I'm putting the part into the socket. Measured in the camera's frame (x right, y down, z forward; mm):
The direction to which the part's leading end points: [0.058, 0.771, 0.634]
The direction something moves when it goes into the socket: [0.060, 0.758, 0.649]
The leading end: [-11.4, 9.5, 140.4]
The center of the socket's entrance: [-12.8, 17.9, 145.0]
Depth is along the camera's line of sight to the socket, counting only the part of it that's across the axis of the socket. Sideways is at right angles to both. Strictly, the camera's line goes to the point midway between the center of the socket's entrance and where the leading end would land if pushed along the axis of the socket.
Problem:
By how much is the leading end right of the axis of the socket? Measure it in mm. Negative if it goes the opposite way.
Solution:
2.3
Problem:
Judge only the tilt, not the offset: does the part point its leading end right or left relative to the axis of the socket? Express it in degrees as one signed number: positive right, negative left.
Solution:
0
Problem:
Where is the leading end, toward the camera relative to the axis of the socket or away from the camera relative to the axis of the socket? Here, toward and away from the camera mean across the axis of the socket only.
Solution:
Away
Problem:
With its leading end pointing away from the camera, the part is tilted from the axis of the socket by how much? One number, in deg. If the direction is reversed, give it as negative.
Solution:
-1
